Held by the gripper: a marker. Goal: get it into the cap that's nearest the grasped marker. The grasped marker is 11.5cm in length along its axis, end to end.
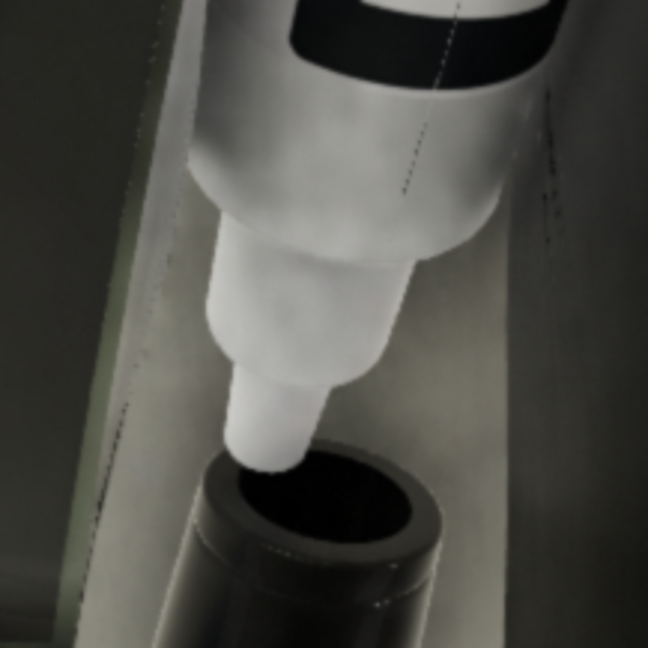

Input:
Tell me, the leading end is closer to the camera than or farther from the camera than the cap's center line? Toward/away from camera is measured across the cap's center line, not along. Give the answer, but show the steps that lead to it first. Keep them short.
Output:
Leading end at (263, 448), cap at (325, 494)
Gap along the axis ≈ 1.3 mm
Pushed straight in, it lands at (259, 466)
Its miss has a component of 12.7 px farther from the camera
Scale that way ≈ 7.87 px/mm
Offset = 12.7 / 7.87 = 1.6 mm
=> Farther

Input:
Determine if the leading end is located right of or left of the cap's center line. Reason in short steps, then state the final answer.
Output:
Leading end at (263, 448), cap at (325, 494)
Gap along the axis ≈ 1.3 mm
Pushed straight in, it lands at (259, 466)
Its miss has a component of 70.0 px left
Scale that way ≈ 16.04 px/mm
Offset = 70.0 / 16.04 = 4.4 mm
=> Left

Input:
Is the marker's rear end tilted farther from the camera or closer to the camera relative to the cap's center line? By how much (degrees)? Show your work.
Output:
If it were straight, the marker would be seen about 61° from end-on
It's seen about 39° from end-on
Its rear end leans 61 - 39 = 22° closer to the camera, so its leading end points farther from the camera
=> Closer, 22°

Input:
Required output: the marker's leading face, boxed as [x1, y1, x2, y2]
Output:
[222, 416, 304, 482]

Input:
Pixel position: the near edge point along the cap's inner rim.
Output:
(316, 540)

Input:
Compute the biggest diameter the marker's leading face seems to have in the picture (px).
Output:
84 px

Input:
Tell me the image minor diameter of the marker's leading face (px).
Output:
64 px

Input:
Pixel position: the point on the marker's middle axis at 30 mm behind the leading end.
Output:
(363, 63)

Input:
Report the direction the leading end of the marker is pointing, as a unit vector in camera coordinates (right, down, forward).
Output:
[-0.19, 0.79, 0.58]

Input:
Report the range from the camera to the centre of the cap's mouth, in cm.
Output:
8.6 cm

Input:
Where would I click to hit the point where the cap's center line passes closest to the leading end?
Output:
(329, 476)
